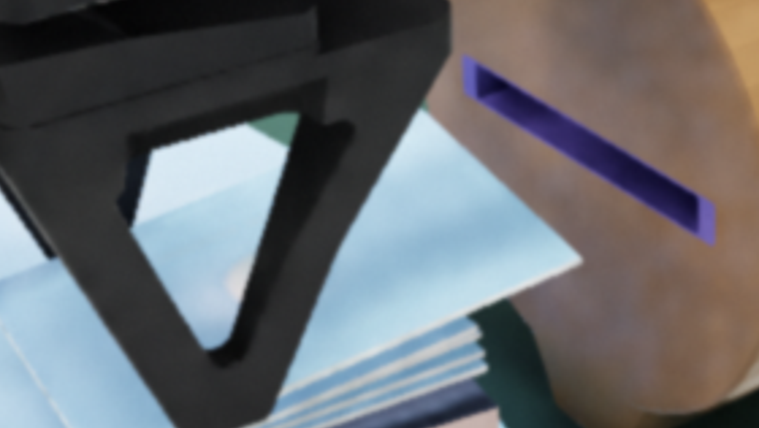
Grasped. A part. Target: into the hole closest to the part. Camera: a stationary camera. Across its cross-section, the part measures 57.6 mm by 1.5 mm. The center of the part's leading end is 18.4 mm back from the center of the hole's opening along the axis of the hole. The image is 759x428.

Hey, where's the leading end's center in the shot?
[498, 182]
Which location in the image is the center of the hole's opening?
[581, 144]
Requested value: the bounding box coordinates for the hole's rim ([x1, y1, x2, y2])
[475, 62, 698, 235]
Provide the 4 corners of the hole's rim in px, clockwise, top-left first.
[475, 62], [698, 197], [698, 235], [476, 98]
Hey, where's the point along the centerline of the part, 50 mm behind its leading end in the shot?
[236, 292]
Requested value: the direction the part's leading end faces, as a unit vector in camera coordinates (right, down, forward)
[0.88, -0.36, 0.32]
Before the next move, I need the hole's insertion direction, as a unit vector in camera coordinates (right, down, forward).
[0.82, -0.31, 0.49]
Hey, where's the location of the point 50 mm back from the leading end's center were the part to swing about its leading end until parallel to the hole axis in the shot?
[251, 279]
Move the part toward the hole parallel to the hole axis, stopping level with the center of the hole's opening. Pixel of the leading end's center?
[582, 148]
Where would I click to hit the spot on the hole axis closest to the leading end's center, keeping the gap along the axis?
[497, 178]
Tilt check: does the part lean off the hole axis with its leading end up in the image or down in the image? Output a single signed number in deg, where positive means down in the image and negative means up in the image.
-1
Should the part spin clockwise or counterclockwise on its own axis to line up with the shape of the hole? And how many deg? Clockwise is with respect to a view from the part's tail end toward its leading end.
counterclockwise, 1°
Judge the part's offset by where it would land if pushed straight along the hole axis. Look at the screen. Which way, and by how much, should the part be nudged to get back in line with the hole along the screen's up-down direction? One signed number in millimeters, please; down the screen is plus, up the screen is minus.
-0.7 mm
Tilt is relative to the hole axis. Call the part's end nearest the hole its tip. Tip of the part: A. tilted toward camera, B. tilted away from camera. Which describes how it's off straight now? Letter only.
A
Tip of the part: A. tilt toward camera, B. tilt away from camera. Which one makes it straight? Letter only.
B
